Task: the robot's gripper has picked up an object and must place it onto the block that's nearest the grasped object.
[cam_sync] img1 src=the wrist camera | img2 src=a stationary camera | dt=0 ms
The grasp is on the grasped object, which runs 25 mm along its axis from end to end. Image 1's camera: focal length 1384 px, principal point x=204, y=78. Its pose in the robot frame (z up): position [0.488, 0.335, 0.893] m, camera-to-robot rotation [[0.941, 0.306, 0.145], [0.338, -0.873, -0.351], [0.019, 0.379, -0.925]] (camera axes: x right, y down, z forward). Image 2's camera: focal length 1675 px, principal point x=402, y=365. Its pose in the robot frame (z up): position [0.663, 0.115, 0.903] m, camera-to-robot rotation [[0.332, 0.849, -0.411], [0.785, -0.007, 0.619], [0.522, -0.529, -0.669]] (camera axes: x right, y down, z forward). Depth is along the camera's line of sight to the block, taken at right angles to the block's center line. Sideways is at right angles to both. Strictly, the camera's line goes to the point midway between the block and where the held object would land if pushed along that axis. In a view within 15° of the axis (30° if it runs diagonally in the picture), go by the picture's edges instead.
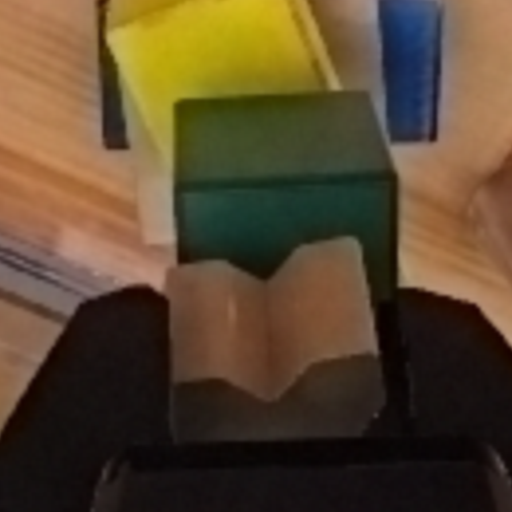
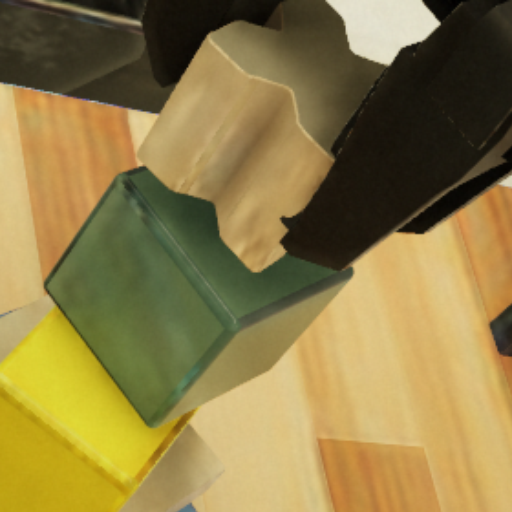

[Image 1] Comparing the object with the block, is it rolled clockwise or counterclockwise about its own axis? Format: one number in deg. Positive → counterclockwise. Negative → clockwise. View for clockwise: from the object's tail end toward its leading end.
8
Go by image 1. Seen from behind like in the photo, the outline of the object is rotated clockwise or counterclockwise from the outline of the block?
counterclockwise
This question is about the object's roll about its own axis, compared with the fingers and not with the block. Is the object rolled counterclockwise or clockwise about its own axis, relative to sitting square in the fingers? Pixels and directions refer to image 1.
Counterclockwise
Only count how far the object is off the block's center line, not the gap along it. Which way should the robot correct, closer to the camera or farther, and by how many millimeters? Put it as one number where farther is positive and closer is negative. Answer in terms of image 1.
-2.8 mm
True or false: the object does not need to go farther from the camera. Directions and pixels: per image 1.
True
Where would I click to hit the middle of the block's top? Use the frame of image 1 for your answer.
x=289, y=278
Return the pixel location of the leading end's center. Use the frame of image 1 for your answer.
x=276, y=332
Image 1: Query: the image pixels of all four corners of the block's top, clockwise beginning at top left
x=171, y=186, x=401, y=174, x=400, y=365, x=183, y=376
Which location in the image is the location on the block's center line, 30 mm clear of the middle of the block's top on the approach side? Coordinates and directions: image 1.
x=309, y=415
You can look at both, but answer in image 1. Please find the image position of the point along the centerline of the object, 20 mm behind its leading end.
x=283, y=431
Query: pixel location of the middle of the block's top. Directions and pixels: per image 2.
x=242, y=222
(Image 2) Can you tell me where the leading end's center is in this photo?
x=244, y=183
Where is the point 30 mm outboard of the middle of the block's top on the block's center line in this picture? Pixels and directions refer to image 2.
x=341, y=95
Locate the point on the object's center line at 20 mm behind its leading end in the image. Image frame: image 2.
x=306, y=93
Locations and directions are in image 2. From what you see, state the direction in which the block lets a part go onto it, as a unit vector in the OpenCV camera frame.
[-0.52, 0.53, 0.67]
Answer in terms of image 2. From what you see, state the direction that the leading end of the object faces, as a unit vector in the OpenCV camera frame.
[-0.49, 0.55, 0.68]
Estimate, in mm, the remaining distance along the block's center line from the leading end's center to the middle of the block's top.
8.1 mm
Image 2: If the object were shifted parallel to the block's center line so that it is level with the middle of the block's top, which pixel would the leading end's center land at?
x=219, y=216
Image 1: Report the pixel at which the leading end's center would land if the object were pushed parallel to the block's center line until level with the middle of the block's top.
x=272, y=299
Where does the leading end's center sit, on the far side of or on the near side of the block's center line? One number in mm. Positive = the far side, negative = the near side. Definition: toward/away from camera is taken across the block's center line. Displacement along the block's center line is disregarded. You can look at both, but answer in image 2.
-2.0
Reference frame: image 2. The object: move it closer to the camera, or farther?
Farther
